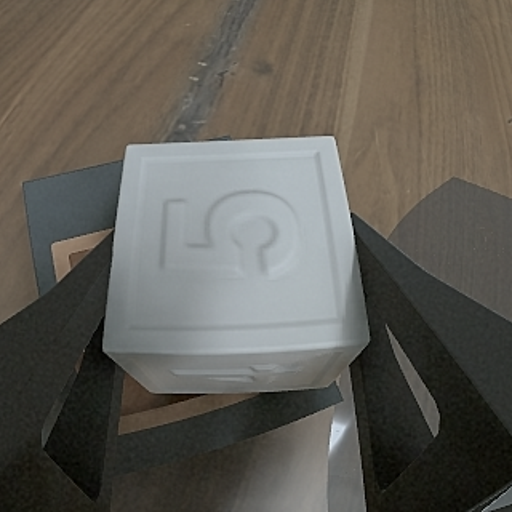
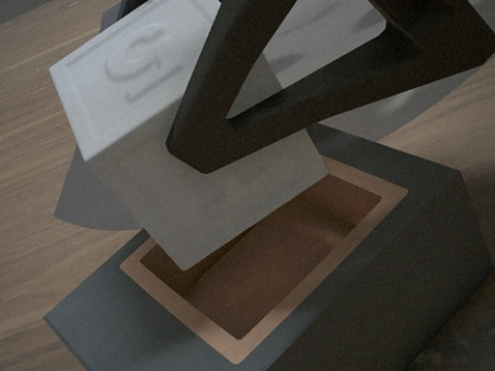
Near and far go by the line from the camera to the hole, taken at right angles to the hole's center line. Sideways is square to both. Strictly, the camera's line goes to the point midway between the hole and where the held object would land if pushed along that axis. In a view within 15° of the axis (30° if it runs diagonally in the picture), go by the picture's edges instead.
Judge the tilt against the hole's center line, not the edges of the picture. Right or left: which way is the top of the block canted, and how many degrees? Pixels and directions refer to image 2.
Left, 3 degrees
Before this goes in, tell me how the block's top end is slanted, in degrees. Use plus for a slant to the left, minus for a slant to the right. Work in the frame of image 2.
+3°
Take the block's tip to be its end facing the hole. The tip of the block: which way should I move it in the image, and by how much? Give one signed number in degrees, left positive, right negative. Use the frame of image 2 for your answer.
3°
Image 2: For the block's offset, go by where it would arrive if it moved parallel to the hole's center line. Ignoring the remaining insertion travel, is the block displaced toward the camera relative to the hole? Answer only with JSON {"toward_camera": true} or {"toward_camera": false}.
{"toward_camera": false}
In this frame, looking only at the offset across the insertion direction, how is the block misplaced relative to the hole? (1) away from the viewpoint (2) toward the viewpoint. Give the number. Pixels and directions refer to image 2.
1
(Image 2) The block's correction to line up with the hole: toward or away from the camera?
Toward
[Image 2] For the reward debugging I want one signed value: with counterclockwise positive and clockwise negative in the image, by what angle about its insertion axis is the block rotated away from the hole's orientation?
-18°
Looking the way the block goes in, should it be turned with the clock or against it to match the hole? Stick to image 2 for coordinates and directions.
Against it
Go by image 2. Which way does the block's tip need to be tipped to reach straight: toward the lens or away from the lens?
Toward the lens, by 8°.
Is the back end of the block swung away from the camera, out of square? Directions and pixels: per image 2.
No
